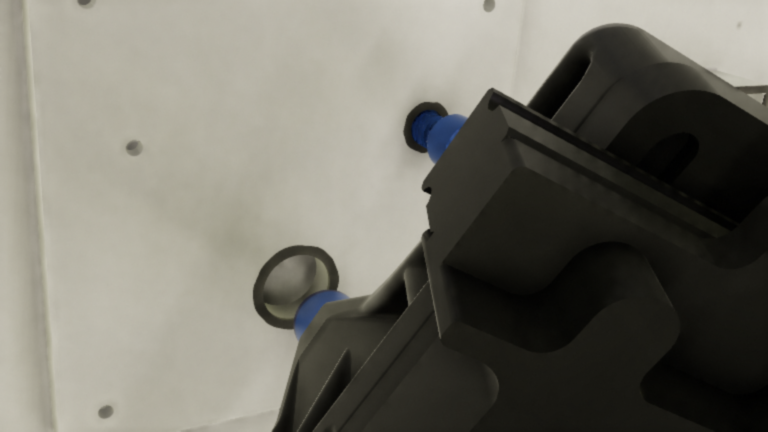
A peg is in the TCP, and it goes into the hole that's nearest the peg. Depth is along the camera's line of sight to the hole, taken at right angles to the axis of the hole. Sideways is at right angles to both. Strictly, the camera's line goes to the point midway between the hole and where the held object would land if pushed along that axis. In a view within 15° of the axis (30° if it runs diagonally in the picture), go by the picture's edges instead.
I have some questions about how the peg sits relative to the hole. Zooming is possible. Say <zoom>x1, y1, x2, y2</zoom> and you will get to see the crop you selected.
<zoom>190, 220, 400, 430</zoom>
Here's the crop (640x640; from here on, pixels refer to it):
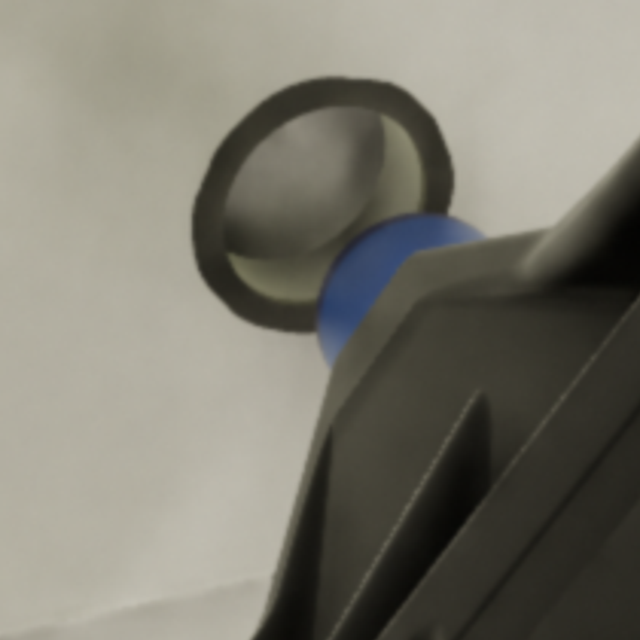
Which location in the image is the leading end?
(415, 311)
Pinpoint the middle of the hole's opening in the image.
(326, 207)
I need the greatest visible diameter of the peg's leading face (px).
207 px
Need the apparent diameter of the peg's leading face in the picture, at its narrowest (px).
192 px
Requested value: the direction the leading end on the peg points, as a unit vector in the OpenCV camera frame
[-0.30, -0.14, 0.94]
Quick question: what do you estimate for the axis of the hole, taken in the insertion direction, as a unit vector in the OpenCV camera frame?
[-0.47, -0.36, 0.81]
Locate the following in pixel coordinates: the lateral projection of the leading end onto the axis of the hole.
(355, 239)
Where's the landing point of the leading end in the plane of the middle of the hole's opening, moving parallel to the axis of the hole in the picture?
(386, 278)
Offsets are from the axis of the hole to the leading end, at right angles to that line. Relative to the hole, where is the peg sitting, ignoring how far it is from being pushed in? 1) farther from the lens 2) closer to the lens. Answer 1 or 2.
1
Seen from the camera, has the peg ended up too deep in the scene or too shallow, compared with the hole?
Too deep
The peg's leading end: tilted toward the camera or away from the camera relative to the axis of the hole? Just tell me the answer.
Away
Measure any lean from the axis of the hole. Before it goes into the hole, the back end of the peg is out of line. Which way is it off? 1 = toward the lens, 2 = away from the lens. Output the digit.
1
